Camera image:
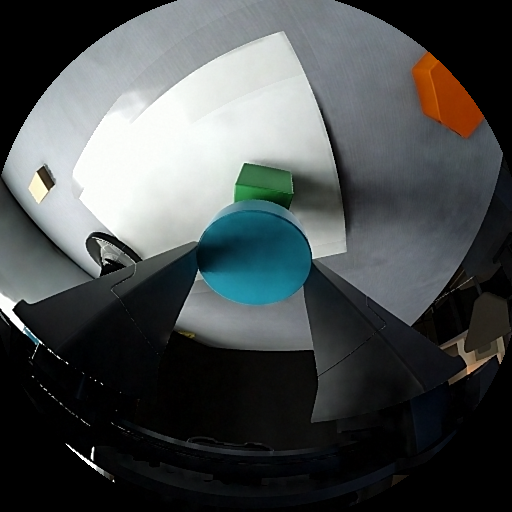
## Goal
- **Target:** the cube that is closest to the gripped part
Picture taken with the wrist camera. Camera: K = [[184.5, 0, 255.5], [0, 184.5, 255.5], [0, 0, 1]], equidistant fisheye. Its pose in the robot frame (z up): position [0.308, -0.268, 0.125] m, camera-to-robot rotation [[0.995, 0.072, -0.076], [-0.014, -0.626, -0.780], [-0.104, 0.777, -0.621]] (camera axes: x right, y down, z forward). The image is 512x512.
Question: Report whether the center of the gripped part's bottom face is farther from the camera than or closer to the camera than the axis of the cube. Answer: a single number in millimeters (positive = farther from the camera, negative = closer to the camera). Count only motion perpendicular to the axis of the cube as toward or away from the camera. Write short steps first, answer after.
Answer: Leading end at [255, 249], cube at [260, 212]
Gap along the axis ≈ 12.1 mm
Pushed straight on, it lands at [257, 232]
Its miss has a component of 20.4 px farther from the camera
Scale that way ≈ 1.46 px/mm
Offset = 20.4 / 1.46 = 14.0 mm
Answer: 14.0

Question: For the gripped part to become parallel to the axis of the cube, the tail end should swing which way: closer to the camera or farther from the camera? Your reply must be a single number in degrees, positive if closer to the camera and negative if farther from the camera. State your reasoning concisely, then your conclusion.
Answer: If it were straight, the gripped part would be seen about 50° from end-on
It's seen about 33° from end-on
Its tail end leans 50 - 33 = 17° closer to the camera, so its leading end points farther from the camera
Answer: -17

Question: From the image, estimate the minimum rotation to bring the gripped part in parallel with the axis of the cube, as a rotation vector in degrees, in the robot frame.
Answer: [16, -3, 0]

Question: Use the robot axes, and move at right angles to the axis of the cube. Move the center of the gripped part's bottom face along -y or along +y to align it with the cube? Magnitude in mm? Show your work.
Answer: Move right ≈ -0.2 mm, along [0.99, -0.11, 0.00]
Move farther from the camera ≈ -14.0 mm, along [-0.11, -0.99, 0.00]
y: -0.2 × -0.11 + -14.0 × -0.99 = 13.9 mm
Answer: +y, 13.9 mm

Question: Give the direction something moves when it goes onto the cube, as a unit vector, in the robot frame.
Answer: [0.00, 0.00, -1.00]
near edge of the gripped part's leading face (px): [261, 199]
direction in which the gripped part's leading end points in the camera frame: [0.05, -0.57, 0.82]
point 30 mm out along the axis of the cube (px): [253, 261]
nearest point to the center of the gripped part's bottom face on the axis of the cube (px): [257, 228]
